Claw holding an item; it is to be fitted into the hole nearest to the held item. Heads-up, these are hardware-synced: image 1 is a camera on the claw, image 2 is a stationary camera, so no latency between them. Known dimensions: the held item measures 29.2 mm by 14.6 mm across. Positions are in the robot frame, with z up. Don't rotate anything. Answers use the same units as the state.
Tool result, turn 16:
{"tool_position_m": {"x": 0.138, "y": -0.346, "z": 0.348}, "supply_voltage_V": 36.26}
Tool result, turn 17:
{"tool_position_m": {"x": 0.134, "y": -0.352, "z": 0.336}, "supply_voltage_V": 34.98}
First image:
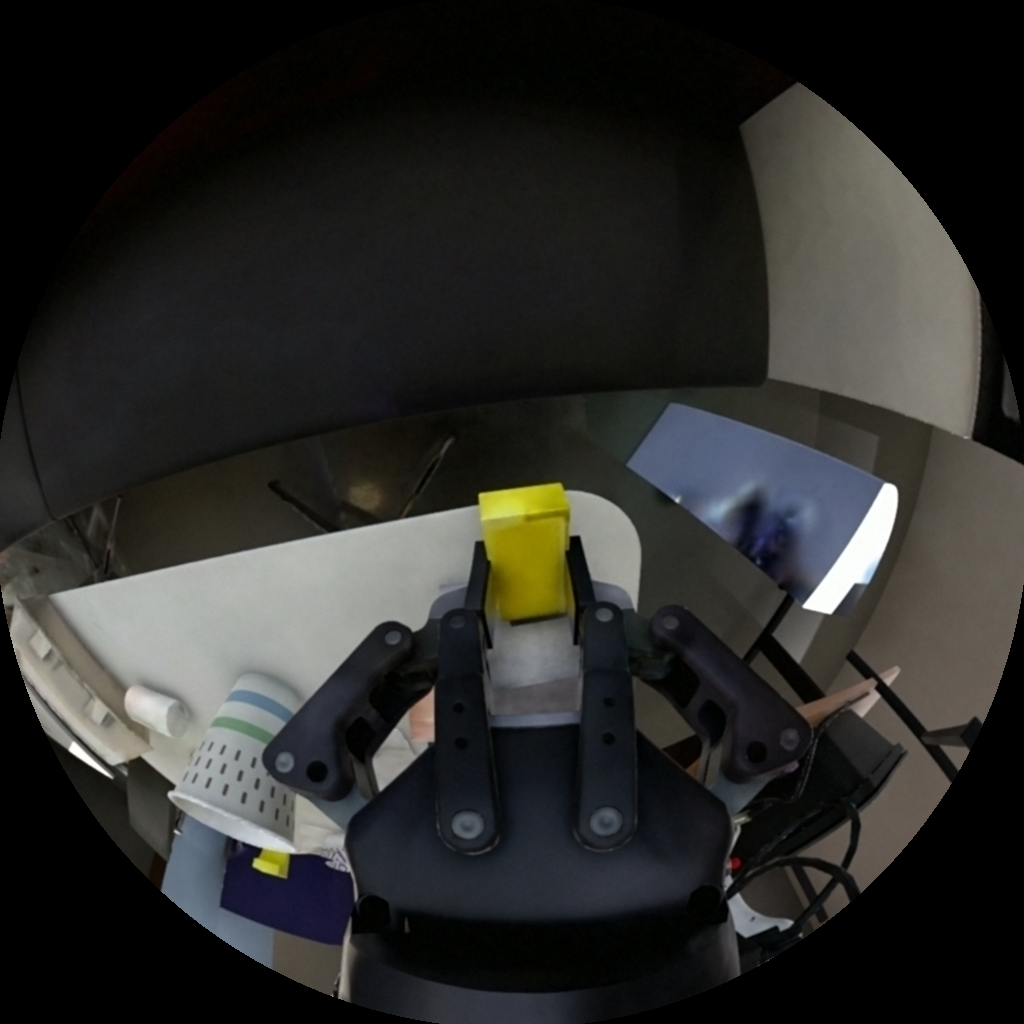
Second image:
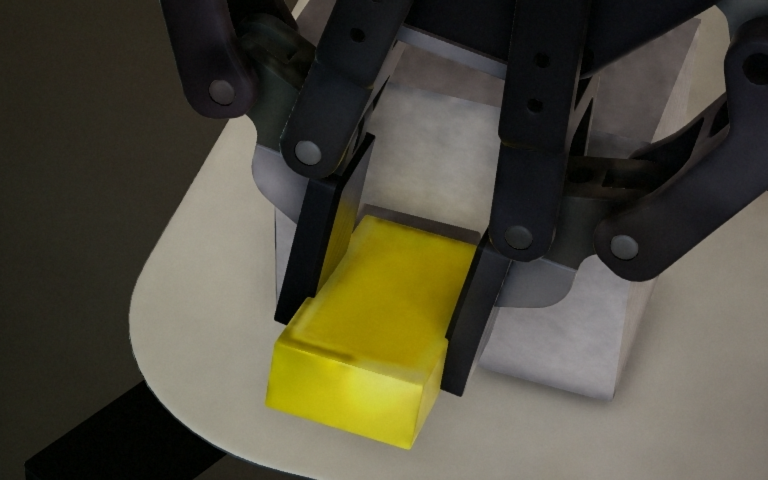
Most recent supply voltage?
34.98 V
